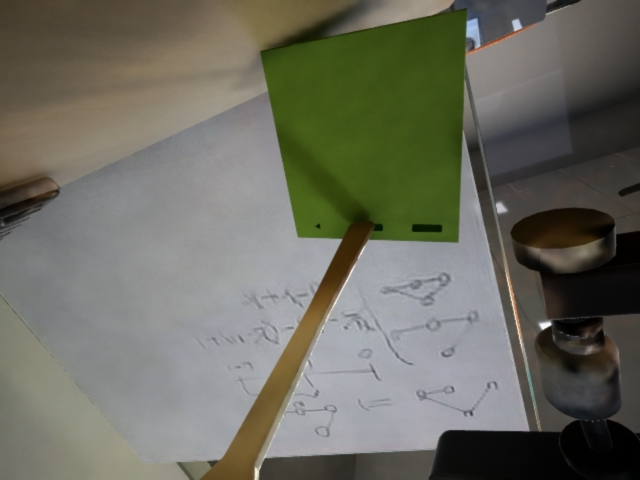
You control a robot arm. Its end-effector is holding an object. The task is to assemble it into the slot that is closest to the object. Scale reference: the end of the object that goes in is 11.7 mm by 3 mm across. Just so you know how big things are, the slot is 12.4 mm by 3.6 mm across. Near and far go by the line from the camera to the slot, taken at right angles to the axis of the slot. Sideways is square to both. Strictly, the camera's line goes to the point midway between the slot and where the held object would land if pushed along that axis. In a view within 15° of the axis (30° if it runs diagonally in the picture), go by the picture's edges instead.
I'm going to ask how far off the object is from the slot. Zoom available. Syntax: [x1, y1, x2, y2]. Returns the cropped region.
[320, 190, 420, 290]
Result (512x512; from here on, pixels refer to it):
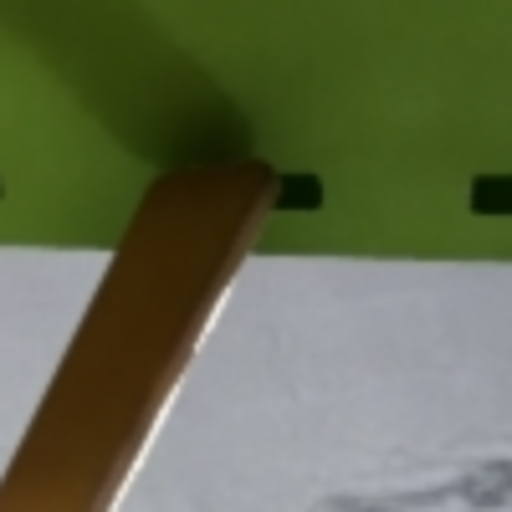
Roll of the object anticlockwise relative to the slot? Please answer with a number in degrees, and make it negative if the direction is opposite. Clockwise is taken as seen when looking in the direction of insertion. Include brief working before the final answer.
Across its leading end, its midline runs from (161, 184) to (279, 167)
Matched to the slot, that would run from (159, 175) to (281, 176)
So it's rolled about 10° anticlockwise
Final answer: 10
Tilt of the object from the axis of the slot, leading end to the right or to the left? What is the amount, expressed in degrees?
Left, 1°
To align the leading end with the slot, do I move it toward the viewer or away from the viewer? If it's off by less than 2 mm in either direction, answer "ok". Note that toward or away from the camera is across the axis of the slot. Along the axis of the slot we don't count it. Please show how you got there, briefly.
Leading end at (219, 175), slot at (251, 190)
Gap along the axis ≈ 1.2 mm
Pushed straight in, it lands at (222, 169)
Its miss has a component of 5.2 px toward the viewer
Scale that way ≈ 10.05 px/mm
Offset = 5.2 / 10.05 = 0.5 mm
Final answer: ok
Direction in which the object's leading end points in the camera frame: [0.33, -0.49, 0.80]
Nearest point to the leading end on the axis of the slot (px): (248, 197)
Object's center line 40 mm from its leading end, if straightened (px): (76, 429)
